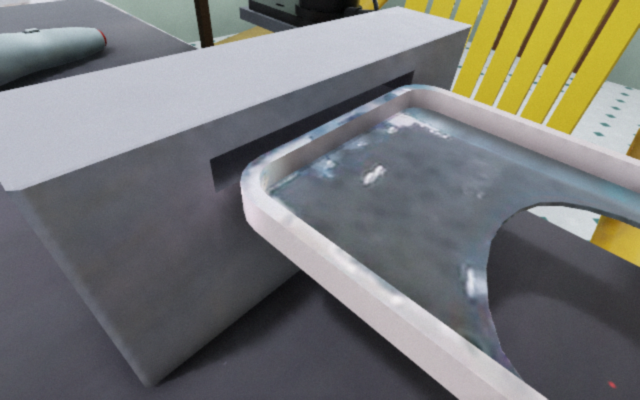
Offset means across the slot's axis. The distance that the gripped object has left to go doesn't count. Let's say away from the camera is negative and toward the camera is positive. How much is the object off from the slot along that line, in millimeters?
-1.3 mm

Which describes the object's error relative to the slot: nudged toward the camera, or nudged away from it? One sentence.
It's nudged away from the camera.

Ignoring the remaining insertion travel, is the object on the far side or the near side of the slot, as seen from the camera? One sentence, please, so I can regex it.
It is on the far side.

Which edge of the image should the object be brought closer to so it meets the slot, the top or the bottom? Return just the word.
top

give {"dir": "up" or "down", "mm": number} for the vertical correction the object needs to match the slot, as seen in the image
{"dir": "up", "mm": 2.1}

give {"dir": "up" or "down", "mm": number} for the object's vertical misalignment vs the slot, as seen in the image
{"dir": "down", "mm": 2.1}
